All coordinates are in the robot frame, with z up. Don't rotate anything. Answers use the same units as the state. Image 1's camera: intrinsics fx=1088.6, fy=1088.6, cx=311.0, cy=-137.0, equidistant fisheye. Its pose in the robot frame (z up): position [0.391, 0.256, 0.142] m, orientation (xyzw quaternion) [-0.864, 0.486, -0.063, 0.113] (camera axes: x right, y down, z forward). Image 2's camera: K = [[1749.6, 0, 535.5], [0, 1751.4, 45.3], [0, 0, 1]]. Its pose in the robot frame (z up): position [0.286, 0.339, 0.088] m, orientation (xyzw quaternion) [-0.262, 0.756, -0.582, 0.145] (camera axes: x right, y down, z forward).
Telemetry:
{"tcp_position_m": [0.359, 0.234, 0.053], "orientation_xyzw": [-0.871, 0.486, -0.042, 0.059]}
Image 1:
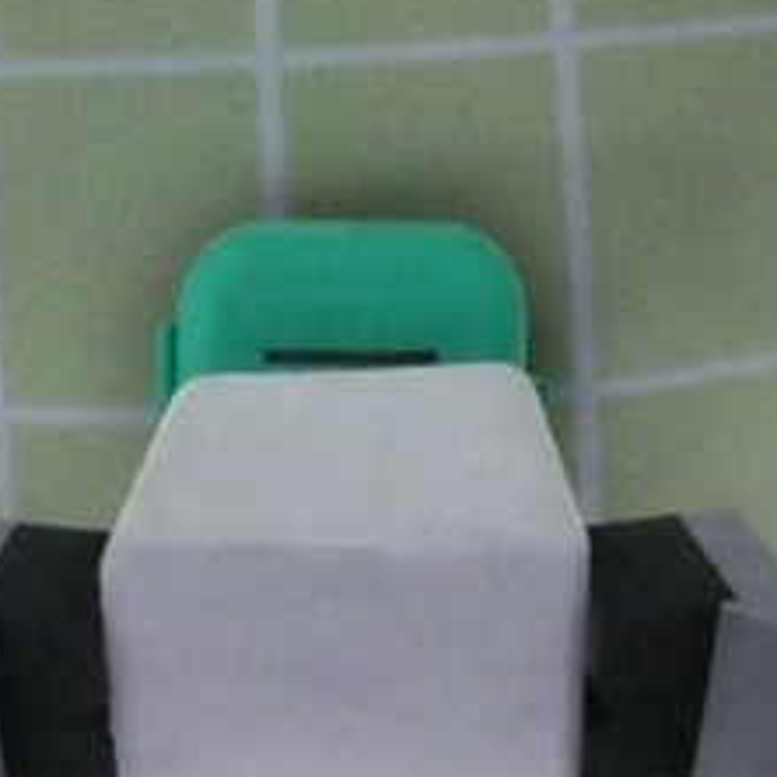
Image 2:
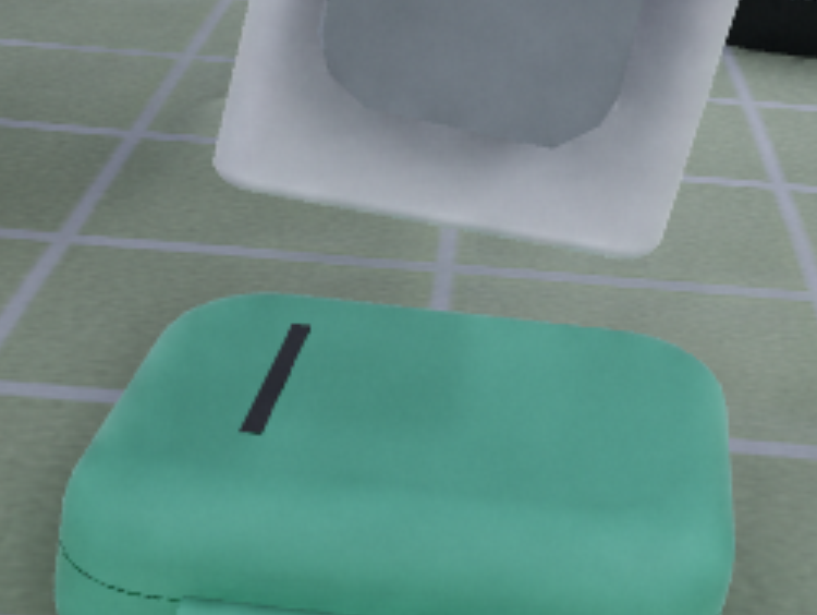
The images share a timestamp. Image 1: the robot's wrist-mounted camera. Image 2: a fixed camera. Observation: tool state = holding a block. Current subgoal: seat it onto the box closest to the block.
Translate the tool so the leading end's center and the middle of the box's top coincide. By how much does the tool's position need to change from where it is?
[0.000, 0.000, -0.021]

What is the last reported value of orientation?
[-0.871, 0.486, -0.042, 0.059]
